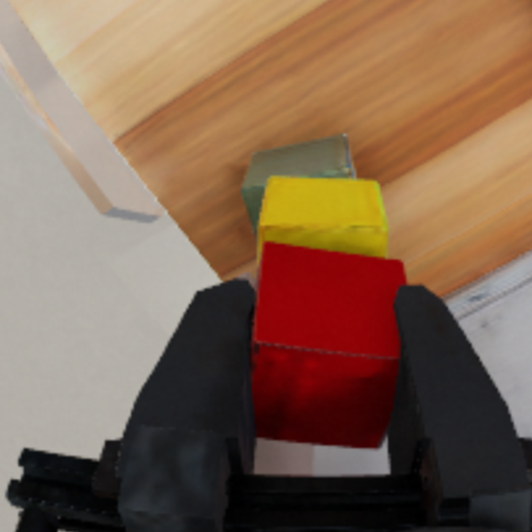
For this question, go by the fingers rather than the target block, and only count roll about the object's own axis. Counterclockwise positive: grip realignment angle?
+10°
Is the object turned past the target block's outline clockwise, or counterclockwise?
clockwise
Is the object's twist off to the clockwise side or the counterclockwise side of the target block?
clockwise
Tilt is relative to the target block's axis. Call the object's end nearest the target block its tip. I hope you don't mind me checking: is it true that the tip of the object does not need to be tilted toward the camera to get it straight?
Yes
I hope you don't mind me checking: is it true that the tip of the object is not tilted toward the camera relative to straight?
No
